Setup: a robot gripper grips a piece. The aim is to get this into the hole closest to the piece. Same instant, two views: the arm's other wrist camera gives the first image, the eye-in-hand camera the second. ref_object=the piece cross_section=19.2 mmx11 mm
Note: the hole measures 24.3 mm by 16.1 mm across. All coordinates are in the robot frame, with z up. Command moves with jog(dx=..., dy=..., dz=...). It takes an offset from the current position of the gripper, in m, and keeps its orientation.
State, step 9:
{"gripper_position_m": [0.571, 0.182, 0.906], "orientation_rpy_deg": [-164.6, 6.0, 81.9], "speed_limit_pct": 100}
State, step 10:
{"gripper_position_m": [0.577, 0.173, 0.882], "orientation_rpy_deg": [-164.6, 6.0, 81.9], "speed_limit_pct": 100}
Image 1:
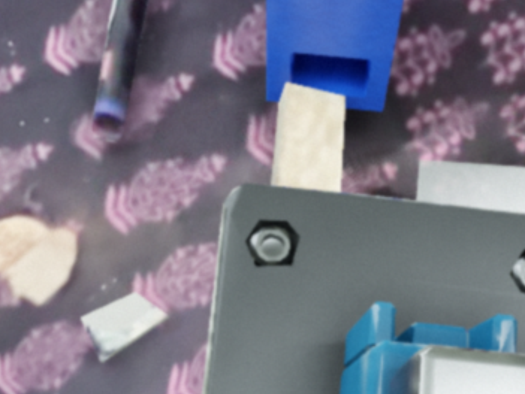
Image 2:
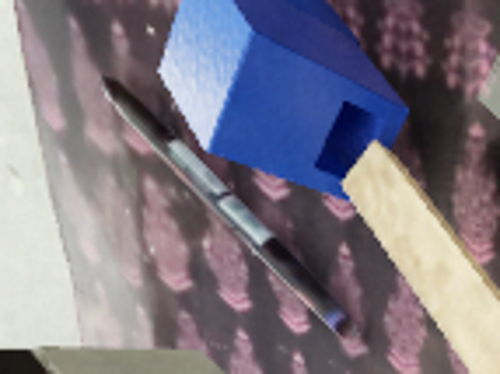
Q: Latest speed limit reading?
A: 100%
